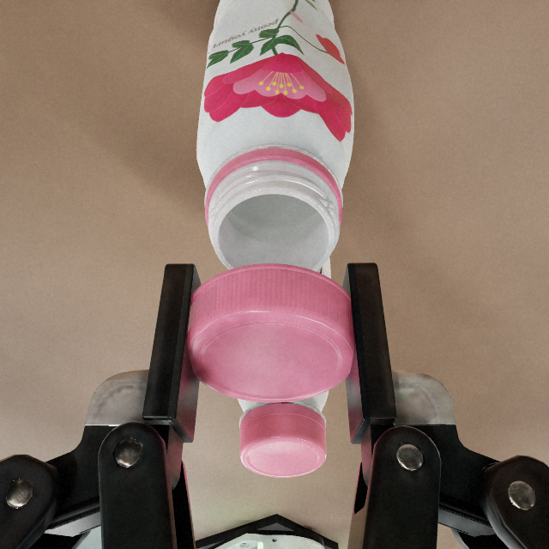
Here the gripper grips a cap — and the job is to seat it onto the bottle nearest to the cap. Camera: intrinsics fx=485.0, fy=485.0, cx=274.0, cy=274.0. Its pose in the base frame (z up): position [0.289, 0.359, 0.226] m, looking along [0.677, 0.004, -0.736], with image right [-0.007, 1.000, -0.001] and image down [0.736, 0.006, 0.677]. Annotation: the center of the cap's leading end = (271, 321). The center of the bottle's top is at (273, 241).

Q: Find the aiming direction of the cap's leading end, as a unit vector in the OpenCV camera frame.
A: [0.01, -0.74, 0.67]

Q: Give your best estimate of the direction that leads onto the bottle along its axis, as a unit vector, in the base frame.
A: [0.00, 0.00, -1.00]

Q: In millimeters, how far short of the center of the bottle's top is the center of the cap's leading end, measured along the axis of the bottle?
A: 26.7 mm

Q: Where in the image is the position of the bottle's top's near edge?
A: (274, 187)

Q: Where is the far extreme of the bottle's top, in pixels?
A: (273, 286)

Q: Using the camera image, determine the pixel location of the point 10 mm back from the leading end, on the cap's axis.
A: (270, 356)

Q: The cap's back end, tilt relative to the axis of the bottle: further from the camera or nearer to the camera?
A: further

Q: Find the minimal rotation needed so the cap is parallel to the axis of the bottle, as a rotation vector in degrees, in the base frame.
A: [0, -5, 0]

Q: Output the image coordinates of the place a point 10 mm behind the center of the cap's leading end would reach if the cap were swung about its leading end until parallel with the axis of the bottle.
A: (271, 354)

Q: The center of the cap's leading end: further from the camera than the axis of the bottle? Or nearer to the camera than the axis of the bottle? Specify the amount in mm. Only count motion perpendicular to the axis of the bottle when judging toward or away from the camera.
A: further, 3.5 mm

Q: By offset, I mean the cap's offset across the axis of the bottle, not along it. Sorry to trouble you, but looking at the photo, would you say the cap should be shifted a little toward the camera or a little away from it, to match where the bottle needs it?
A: toward

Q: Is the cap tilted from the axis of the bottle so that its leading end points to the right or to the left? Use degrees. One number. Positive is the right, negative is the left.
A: 0

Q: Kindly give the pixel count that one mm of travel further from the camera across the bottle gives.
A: 2.8

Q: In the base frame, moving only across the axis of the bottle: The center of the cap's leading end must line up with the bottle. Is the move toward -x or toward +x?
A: -x

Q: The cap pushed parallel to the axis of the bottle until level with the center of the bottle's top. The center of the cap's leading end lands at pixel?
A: (271, 250)
